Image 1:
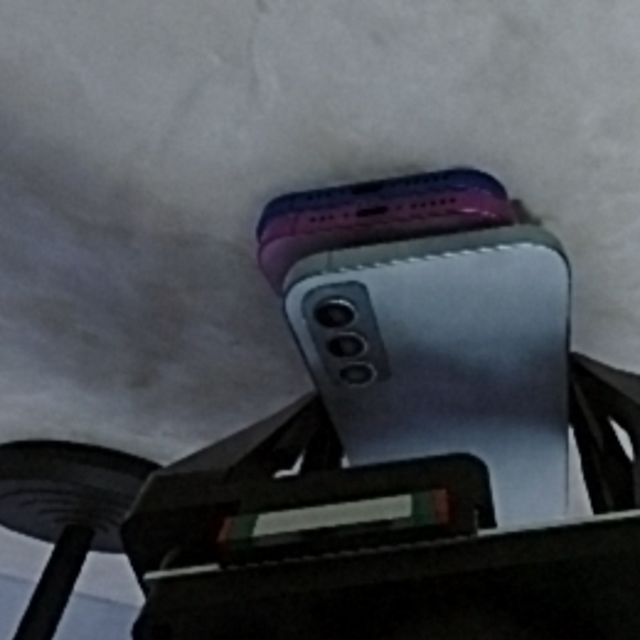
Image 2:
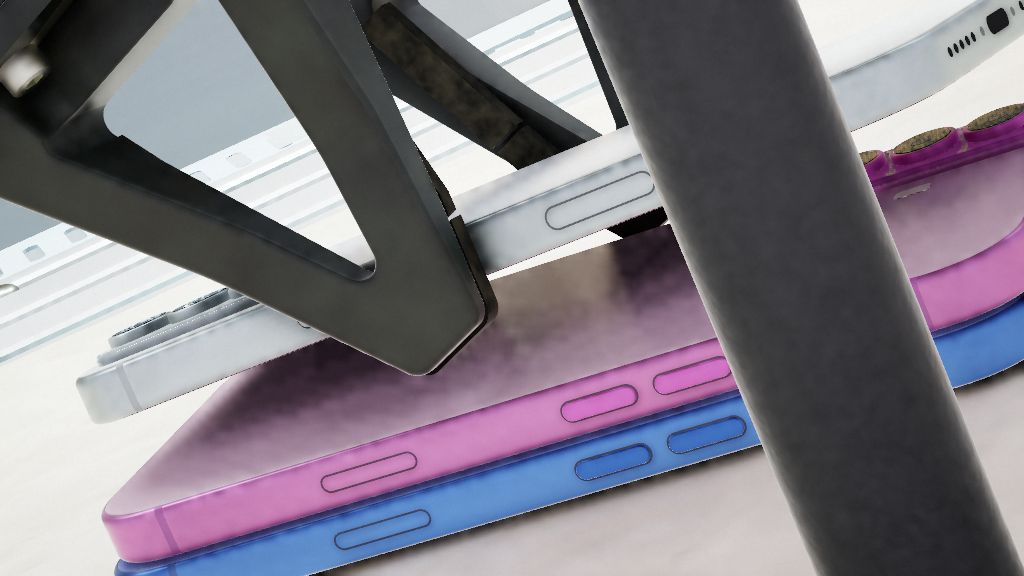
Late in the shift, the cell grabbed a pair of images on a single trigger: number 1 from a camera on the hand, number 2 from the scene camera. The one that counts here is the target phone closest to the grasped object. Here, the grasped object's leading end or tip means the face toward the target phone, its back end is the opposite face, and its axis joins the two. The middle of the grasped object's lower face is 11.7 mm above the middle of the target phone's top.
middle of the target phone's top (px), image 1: (436, 379)
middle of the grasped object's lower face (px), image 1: (452, 410)
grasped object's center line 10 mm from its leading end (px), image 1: (455, 438)
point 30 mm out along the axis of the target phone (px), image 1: (431, 466)
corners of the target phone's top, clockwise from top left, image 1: (237, 240), (511, 202), (563, 468), (394, 477)
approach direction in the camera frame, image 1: [0.04, -0.72, 0.69]
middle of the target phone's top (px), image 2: (585, 308)
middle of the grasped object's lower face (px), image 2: (568, 222)
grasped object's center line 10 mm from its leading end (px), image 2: (541, 160)
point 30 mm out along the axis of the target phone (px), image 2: (507, 123)
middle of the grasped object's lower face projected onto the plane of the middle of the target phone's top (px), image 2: (598, 293)
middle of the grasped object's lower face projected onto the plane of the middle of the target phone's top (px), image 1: (453, 378)
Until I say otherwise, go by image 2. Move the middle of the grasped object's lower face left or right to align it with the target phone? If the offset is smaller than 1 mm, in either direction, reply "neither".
left
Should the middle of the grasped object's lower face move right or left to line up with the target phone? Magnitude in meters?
left, 0.003 m
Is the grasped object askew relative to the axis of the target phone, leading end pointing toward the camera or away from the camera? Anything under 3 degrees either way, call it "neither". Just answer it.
toward
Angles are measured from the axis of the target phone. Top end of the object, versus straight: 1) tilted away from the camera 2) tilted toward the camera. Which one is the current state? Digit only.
1
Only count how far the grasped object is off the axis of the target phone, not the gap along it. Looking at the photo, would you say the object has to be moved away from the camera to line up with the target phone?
No
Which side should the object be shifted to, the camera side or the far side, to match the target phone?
The camera side, 5 mm.
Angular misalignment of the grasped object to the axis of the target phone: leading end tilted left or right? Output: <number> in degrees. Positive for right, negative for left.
1
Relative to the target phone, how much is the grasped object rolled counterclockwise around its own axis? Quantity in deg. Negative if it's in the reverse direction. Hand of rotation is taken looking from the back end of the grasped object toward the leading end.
-6
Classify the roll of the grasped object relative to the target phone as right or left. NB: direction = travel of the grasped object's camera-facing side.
left
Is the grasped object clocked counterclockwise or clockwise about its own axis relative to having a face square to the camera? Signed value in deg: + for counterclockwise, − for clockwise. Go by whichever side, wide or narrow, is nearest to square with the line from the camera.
-28
